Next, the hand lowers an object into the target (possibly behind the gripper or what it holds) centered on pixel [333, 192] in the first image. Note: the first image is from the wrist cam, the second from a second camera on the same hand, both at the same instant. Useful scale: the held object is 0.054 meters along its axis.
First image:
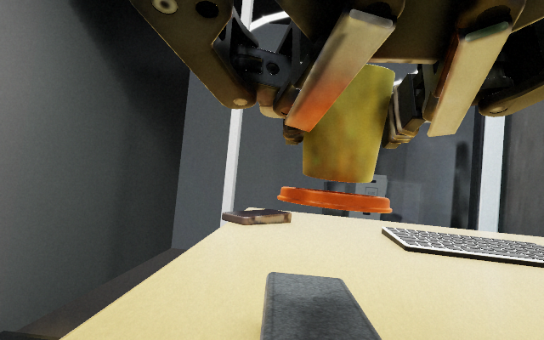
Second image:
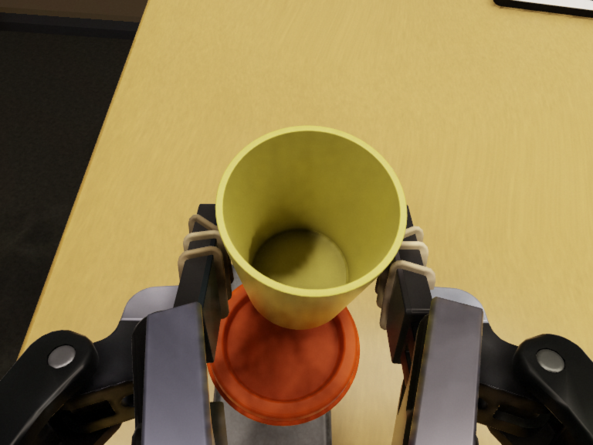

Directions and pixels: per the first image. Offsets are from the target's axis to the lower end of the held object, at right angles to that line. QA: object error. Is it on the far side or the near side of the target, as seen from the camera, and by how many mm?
Far side, 19.3 mm
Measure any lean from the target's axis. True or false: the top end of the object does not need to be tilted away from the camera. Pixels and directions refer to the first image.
False
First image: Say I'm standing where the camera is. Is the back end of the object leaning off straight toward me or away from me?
Toward
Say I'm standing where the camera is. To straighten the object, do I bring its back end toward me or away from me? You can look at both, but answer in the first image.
Away
